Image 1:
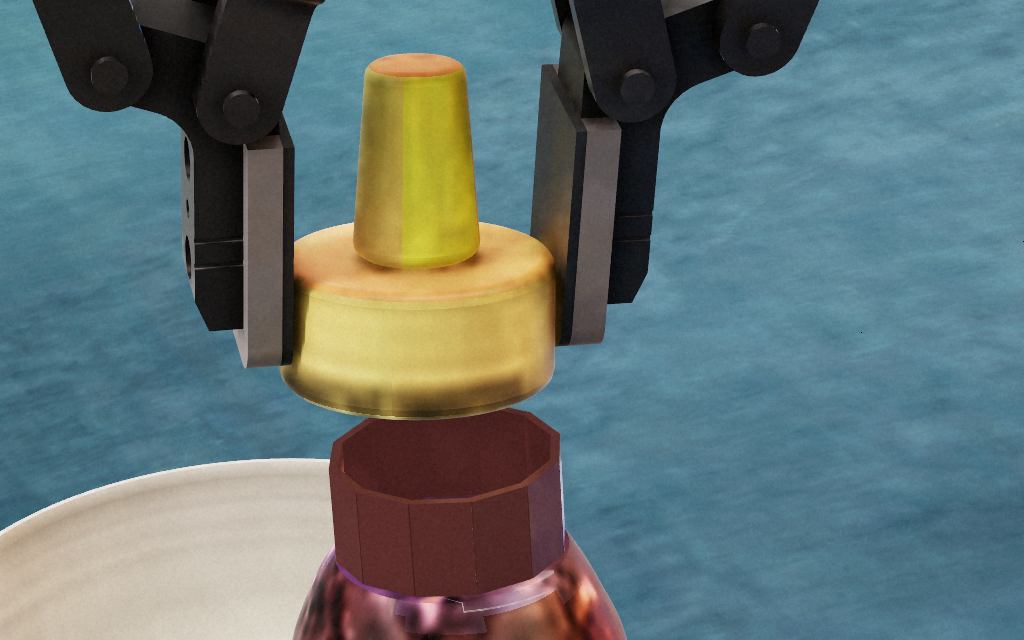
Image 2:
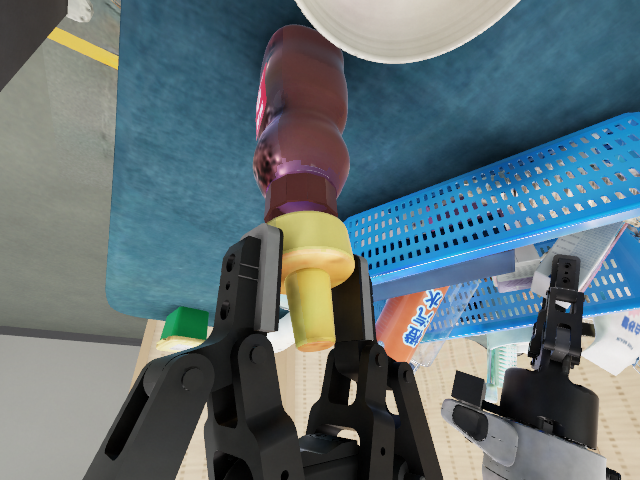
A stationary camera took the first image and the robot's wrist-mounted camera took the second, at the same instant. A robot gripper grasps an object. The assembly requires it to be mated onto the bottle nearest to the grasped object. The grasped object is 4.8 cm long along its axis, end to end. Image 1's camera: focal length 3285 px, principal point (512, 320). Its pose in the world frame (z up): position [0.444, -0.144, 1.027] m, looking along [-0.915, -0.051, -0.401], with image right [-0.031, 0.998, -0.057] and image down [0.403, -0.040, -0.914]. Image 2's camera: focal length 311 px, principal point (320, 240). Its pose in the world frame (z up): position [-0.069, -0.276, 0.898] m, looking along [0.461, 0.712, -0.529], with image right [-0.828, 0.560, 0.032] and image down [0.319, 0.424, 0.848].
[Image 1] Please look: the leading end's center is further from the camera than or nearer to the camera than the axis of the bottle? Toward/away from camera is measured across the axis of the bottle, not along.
further
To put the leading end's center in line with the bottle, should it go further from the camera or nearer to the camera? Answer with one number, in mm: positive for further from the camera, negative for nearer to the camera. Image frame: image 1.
-2.8
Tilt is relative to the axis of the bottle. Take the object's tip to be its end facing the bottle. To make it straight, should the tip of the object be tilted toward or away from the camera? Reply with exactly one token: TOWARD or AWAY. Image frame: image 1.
AWAY
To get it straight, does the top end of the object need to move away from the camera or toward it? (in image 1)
Toward
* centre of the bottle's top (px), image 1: (445, 450)
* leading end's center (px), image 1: (417, 377)
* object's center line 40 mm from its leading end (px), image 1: (415, 116)
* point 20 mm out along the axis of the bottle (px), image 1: (436, 328)
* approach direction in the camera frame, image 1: [0.06, 0.91, 0.40]
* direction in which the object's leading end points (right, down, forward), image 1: [0.00, 0.95, 0.31]
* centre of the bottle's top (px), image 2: (301, 222)
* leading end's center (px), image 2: (301, 237)
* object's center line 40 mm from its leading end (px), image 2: (313, 326)
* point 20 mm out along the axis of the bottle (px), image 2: (301, 259)
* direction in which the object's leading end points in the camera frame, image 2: [-0.14, -0.84, 0.53]
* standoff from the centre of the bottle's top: 11.2 mm
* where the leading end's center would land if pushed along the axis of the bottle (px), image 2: (301, 217)
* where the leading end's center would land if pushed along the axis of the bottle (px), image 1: (422, 444)
